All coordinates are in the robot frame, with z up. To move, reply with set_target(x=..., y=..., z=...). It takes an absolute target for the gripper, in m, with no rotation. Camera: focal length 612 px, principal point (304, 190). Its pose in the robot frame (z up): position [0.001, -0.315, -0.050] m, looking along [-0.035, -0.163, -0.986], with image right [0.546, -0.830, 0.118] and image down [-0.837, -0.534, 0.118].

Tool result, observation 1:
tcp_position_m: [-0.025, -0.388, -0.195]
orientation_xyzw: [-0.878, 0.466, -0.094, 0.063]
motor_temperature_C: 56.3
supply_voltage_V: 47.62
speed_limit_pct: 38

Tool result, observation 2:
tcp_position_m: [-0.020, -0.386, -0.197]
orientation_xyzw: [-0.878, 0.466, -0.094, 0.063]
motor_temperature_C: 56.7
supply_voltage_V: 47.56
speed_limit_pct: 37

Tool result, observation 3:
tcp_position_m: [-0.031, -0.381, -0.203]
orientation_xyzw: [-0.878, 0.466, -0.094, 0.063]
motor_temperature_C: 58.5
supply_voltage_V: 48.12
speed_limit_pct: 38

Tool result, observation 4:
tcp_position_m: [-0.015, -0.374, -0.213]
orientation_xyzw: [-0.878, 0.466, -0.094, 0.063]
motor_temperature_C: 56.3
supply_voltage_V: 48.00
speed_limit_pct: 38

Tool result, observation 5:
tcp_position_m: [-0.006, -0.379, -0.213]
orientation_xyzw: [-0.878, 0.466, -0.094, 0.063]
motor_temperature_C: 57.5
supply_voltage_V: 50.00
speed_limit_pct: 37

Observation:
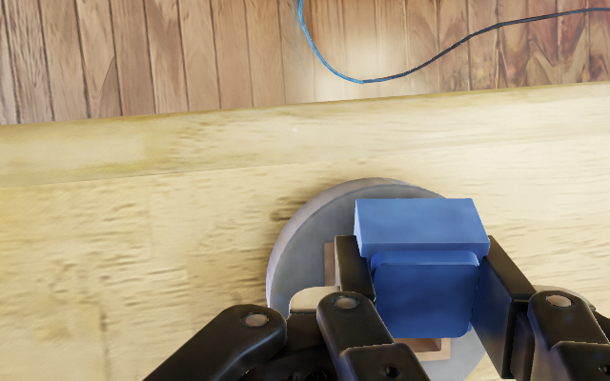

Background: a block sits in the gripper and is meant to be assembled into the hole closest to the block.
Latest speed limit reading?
37%

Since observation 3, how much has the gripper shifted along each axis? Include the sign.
[0.025, 0.002, -0.010]

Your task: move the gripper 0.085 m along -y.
set_target(x=-0.006, y=-0.464, z=-0.213)
